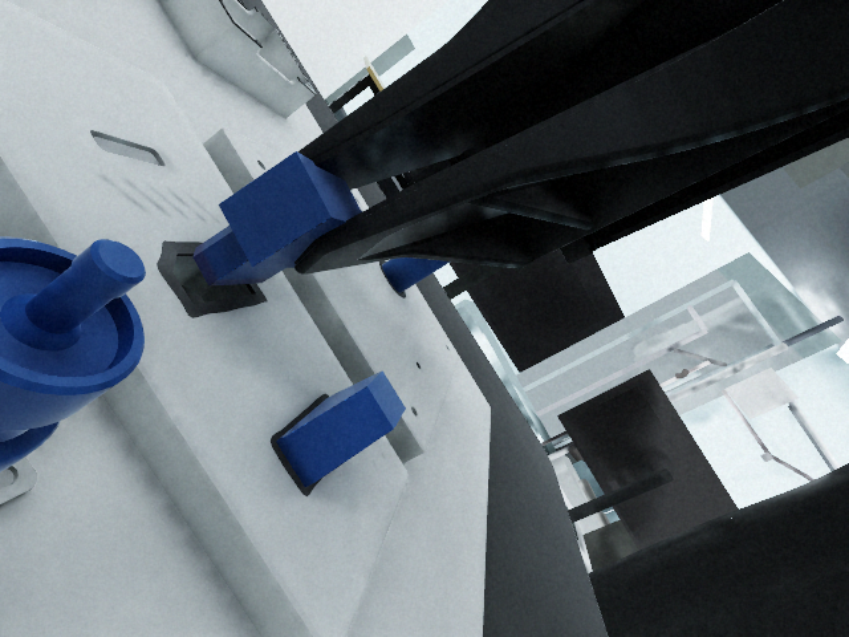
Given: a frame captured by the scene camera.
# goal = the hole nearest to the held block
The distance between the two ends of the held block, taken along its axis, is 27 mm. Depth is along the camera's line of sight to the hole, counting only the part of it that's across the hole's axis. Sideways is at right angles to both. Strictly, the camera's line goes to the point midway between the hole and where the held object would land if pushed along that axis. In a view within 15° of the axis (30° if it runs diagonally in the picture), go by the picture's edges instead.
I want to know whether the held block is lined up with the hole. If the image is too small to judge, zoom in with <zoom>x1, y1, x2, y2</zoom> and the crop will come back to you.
<zoom>160, 90, 470, 400</zoom>
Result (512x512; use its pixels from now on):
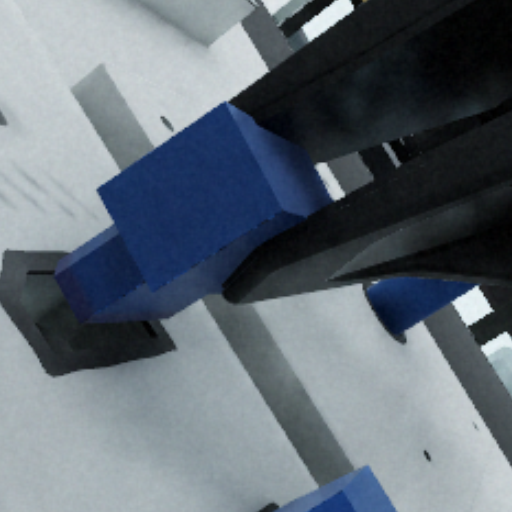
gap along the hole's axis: 1.7 mm

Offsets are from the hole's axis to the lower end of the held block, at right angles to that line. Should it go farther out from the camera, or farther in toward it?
Farther in toward the camera, 3.1 mm.
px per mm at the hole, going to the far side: 4.9

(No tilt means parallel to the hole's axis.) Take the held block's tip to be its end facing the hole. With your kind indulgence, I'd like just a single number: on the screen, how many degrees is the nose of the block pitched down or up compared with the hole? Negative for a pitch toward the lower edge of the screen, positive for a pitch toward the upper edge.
+3°
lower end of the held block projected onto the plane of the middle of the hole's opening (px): [102, 300]
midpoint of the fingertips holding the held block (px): [215, 225]
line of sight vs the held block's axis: 59 degrees

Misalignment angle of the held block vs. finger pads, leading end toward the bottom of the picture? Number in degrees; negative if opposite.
0
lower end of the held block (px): [112, 292]

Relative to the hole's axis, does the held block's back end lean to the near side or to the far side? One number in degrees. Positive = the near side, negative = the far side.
0
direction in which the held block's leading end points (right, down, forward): [-0.86, 0.46, 0.21]
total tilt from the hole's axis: 3 degrees
